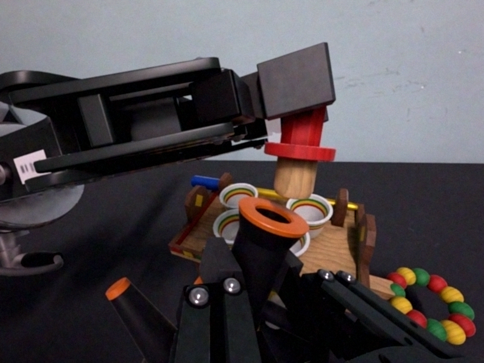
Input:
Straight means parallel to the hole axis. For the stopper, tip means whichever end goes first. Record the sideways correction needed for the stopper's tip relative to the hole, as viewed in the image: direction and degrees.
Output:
Left, 13°
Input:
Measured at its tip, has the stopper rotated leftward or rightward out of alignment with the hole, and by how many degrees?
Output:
Rightward, 13°
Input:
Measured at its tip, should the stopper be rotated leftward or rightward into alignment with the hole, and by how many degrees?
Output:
Leftward, 13°
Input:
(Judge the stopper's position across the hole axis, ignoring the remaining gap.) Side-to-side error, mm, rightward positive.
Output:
3.8 mm
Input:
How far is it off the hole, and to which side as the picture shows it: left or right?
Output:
3.8 mm to the right
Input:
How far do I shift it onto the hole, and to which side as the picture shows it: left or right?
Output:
3.8 mm to the left
